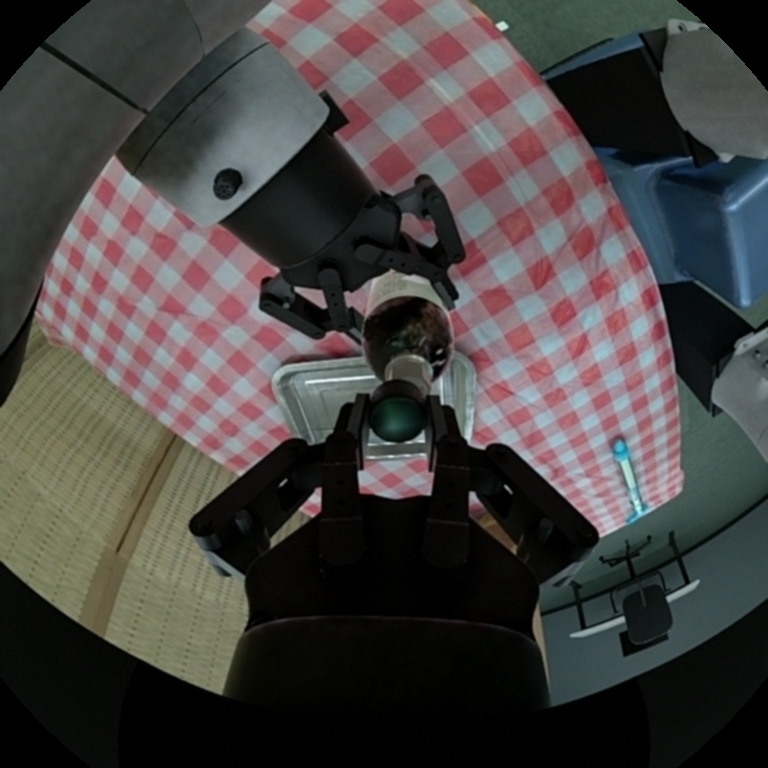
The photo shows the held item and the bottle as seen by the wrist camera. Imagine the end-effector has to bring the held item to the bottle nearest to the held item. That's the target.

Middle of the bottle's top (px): (409, 391)
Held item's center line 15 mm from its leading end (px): (397, 418)
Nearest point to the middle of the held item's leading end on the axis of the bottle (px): (409, 403)
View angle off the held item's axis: 30.6°
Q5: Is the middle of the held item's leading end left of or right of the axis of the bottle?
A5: Left
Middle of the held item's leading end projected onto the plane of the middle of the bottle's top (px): (398, 391)
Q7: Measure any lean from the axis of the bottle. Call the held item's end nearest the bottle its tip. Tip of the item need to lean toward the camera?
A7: Yes
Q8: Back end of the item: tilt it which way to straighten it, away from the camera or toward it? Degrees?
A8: Away from the camera, 11.0°
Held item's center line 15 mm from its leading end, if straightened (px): (397, 423)
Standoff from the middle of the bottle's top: 10.5 mm
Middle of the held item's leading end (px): (397, 403)
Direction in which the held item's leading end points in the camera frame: [0.05, -0.46, 0.89]
